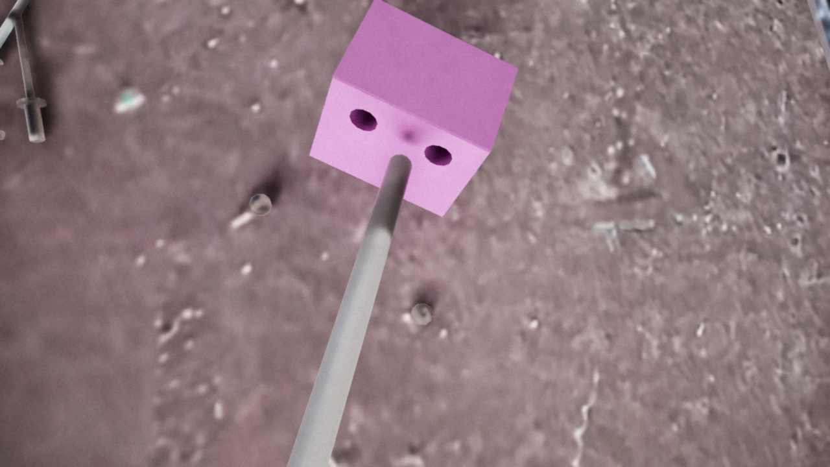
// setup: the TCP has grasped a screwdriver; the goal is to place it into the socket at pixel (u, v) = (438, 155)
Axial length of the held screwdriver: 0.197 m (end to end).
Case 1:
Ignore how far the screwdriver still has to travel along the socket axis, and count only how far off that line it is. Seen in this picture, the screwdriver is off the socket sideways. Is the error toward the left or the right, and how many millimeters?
Toward the left, 7 mm
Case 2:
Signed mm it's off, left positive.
7 mm
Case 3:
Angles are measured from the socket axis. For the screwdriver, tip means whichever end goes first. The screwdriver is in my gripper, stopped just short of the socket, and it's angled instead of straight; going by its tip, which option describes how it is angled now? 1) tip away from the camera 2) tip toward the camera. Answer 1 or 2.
1
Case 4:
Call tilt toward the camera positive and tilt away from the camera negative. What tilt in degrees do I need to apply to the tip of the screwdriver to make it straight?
+11°
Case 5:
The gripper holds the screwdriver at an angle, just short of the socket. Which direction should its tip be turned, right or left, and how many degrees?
Right, 4 degrees
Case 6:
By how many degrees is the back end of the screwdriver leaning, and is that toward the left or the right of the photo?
4°, toward the right.
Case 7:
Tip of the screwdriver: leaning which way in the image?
Left
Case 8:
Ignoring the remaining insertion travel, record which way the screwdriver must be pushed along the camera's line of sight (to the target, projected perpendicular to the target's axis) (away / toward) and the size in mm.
Away, 2 mm
